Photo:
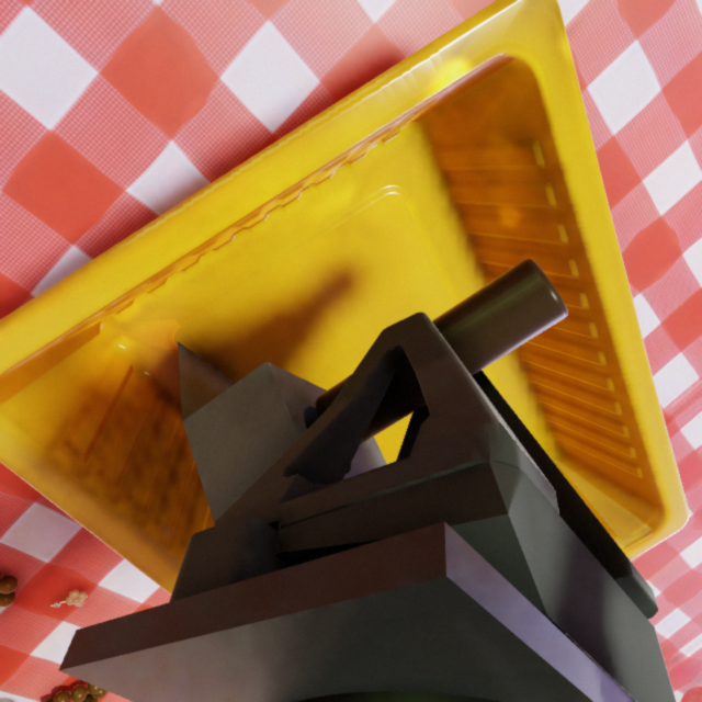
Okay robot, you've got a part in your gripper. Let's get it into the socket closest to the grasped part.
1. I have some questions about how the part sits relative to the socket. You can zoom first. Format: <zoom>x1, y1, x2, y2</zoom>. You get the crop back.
<zoom>270, 300, 570, 600</zoom>
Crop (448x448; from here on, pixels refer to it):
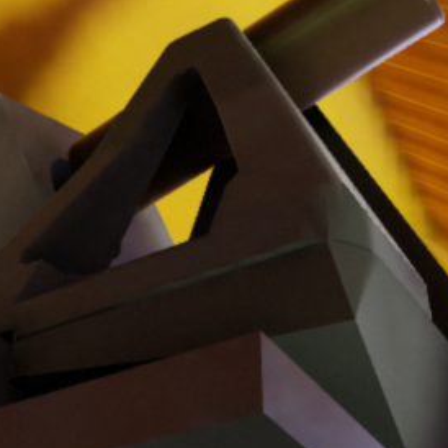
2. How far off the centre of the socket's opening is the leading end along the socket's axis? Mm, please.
3.2 mm
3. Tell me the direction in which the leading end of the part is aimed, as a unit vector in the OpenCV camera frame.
[-0.80, 0.54, 0.27]
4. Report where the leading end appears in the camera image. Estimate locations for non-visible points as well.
[94, 185]
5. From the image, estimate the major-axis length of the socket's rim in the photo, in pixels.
117
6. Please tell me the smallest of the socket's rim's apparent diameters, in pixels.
40
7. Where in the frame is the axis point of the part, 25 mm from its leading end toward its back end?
[195, 119]
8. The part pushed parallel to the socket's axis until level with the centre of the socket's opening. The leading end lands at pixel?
[81, 193]
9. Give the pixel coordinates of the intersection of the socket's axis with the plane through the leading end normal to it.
[99, 199]
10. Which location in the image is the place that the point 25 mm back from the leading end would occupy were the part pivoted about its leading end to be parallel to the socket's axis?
[195, 118]
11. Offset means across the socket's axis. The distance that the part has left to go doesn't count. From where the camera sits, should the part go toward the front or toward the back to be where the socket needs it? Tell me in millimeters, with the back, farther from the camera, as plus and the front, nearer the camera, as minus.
-2.1 mm
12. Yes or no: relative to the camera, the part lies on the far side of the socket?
Yes
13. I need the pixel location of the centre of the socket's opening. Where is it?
[86, 207]
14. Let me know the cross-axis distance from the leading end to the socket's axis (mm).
3.6
